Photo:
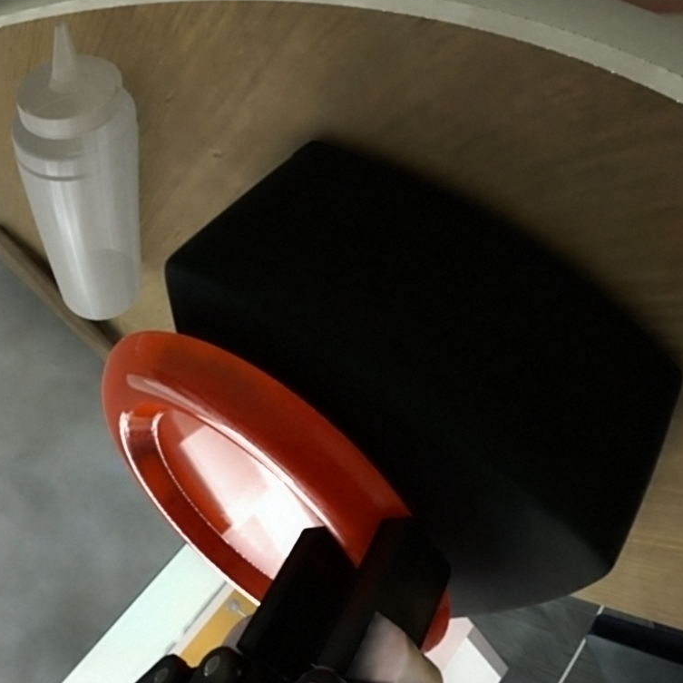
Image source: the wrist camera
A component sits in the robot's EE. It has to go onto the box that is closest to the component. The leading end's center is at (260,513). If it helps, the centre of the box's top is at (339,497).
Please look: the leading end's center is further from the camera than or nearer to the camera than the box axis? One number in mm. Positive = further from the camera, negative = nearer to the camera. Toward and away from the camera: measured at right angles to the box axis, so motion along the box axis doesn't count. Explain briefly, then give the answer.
Leading end at (260,513), box at (339,497)
Gap along the axis ≈ 22.4 mm
Pushed straight on, it lands at (300,464)
Its miss has a component of 1.4 px nearer to the camera
Scale that way ≈ 0.8 px/mm
Offset = 1.4 / 0.8 = 1.7 mm
So: -1.7
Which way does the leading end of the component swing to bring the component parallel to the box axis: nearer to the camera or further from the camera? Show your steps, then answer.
If it were straight, the component would be seen about 80° from end-on
It's seen about 70° from end-on
Its tail end leans 80 - 70 = 10° nearer to the camera, so its leading end points further from the camera
So: nearer
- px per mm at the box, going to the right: 2.8
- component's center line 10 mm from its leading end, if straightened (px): (242,535)
